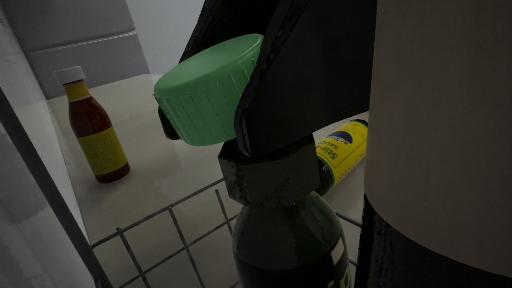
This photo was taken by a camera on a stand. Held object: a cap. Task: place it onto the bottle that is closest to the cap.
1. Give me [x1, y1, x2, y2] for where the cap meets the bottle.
[90, 20, 350, 280]
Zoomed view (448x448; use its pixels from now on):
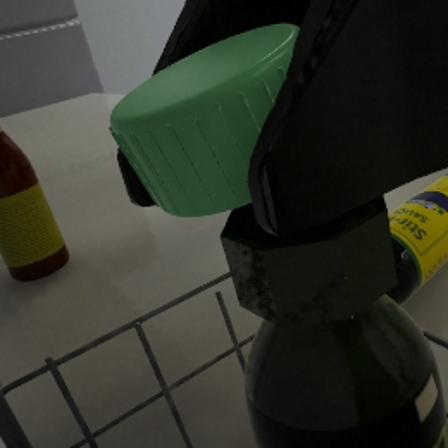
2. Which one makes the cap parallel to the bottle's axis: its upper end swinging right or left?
right
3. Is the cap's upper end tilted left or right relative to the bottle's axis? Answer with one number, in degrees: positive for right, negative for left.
-12
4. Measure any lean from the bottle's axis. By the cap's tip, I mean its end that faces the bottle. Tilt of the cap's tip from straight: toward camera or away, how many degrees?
Away, 7°
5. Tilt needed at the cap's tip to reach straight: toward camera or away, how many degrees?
Toward, 7°
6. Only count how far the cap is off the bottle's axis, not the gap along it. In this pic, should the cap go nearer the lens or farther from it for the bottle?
Nearer
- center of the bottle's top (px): (302, 208)
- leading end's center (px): (246, 157)
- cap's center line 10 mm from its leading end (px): (222, 109)
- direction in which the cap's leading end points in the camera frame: [0.38, 0.79, 0.49]
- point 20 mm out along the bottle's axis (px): (279, 99)
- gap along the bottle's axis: 9.8 mm
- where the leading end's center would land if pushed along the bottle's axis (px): (258, 205)
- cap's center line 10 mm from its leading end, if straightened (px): (233, 104)
